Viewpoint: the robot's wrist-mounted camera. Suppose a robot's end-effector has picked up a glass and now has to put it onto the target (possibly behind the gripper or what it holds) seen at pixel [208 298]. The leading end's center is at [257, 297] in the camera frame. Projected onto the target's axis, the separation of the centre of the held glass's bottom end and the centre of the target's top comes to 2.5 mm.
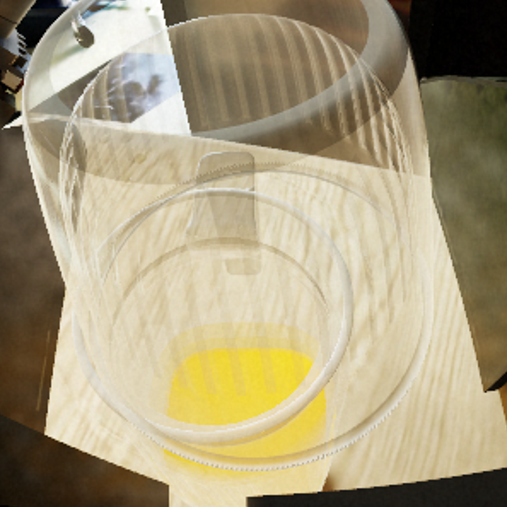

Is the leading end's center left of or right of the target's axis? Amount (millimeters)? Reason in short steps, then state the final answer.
Leading end at [257, 297], target at [208, 298]
Gap along the axis ≈ 2.5 mm
Pushed straight on, it lands at [258, 301]
Its miss has a component of 48.2 px right
Scale that way ≈ 3.87 px/mm
Offset = 48.2 / 3.87 = 12.5 mm
Final answer: Right, 12.5 mm

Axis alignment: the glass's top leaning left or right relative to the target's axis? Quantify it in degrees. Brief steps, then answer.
Leading end at [257, 297]
50 mm back along its center line: [231, 158]
If it were straight, that would be at [239, 162]
The difference has a component of 7.2 px left
At about 5.64 px/mm, that's 7.2 / 5.64 = 1.3 mm
Its top leans asin(1.3 / 50) = 1° that way, so its leading end points right
Final answer: Left, 1 degree

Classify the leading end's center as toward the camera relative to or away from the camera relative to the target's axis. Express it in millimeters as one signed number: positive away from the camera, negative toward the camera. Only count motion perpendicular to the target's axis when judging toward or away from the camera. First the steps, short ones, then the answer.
Leading end at [257, 297], target at [208, 298]
Gap along the axis ≈ 2.5 mm
Pushed straight on, it lands at [258, 301]
Its miss has a component of 13.7 px toward the camera
Scale that way ≈ 3.39 px/mm
Offset = 13.7 / 3.39 = 4.0 mm
Final answer: -4.0

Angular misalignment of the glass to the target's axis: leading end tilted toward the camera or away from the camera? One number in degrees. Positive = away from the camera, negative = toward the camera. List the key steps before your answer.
Leading end at [257, 297]
50 mm back along its center line: [231, 158]
If it were straight, that would be at [239, 162]
The difference has a component of 5.2 px away from the camera
At about 4.12 px/mm, that's 5.2 / 4.12 = 1.3 mm
Its top leans asin(1.3 / 50) = 1° that way, so its leading end points toward the camera
Final answer: -1

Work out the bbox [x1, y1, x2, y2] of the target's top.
[70, 186, 354, 442]

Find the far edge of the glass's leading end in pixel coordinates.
[227, 172]

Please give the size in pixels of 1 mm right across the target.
3.8

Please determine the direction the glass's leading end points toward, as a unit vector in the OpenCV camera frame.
[0.17, 0.57, 0.81]

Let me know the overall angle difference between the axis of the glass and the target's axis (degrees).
2 degrees
